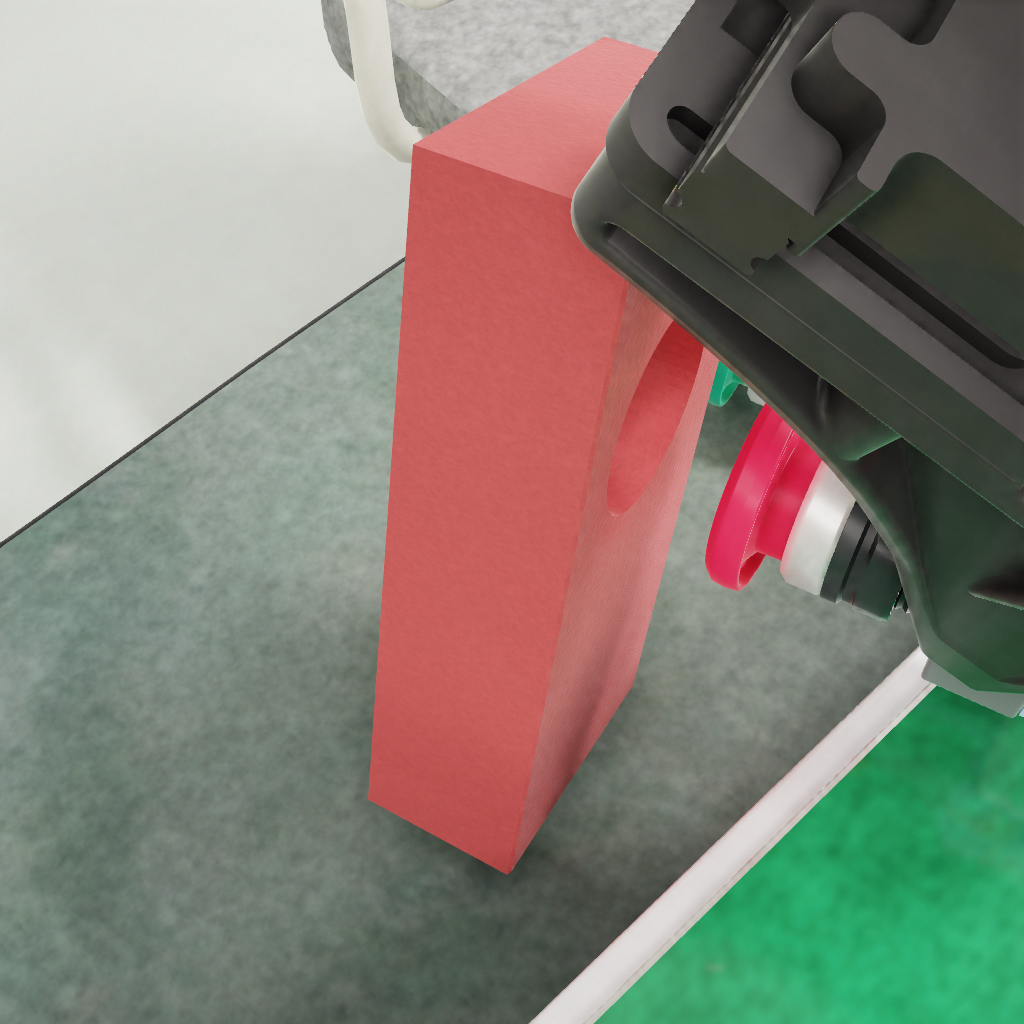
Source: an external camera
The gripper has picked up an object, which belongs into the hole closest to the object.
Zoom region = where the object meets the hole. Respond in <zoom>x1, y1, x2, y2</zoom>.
<zoom>540, 210, 990, 660</zoom>
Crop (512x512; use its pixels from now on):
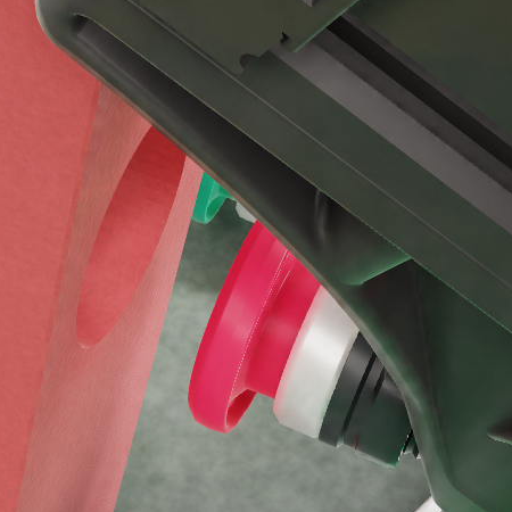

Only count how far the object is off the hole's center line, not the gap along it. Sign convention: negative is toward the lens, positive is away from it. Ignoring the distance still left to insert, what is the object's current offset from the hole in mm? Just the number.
3.4

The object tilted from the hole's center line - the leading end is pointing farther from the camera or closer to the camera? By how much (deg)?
farther, 1°

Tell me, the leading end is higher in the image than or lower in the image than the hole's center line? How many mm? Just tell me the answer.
lower, 4.7 mm

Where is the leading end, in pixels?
(228, 297)

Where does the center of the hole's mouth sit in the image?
(135, 227)

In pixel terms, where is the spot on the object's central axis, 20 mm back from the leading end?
(353, 348)

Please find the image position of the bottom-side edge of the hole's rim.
(85, 348)

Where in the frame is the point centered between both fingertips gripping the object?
(500, 434)

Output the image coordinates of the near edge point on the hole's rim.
(105, 213)

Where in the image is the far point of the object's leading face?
(244, 302)

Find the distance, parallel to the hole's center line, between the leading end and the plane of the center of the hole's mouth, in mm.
16.8 mm

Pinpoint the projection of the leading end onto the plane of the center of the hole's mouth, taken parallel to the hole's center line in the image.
(128, 257)
